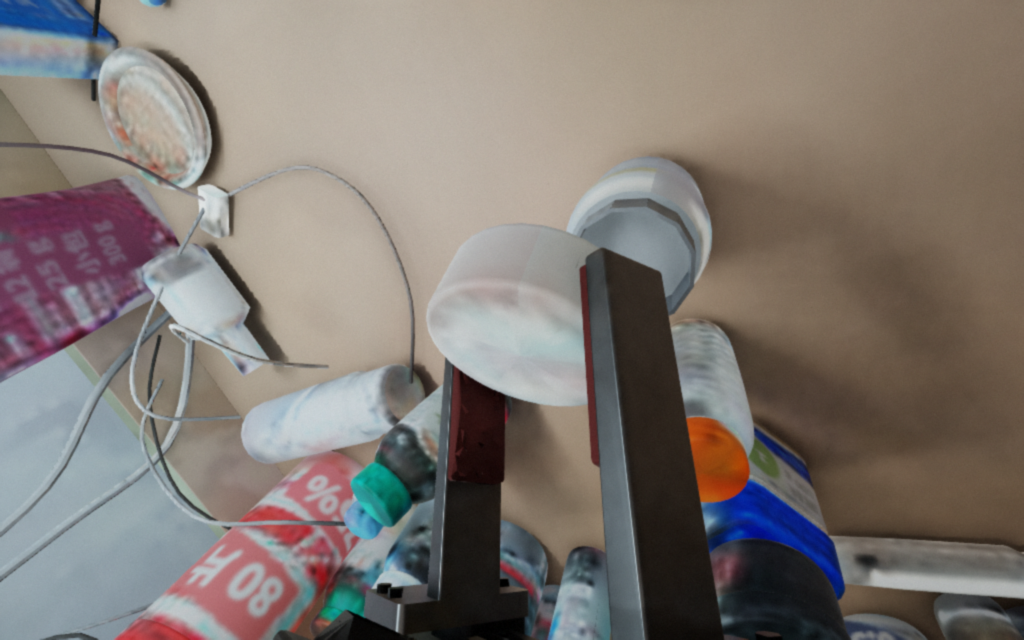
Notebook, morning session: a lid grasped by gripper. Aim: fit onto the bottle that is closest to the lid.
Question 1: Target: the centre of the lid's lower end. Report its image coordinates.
(542, 295)
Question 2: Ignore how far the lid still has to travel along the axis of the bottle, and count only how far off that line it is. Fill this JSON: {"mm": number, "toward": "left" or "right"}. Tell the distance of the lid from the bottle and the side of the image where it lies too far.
{"mm": 20.6, "toward": "left"}
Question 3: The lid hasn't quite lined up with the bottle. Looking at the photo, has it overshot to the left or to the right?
It has overshot to the left.
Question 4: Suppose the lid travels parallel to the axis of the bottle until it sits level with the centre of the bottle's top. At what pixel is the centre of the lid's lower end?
(574, 248)
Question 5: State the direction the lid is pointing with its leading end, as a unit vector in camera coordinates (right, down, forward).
[0.30, -0.77, 0.56]
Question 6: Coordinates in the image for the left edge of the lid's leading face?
(453, 265)
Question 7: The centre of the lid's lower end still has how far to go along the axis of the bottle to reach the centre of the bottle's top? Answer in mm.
47.1 mm
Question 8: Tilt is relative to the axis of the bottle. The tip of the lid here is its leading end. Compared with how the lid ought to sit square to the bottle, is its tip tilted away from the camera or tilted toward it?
Toward it
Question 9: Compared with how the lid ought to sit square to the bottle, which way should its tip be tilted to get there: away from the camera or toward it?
Away from the camera
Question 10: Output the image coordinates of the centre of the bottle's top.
(628, 270)
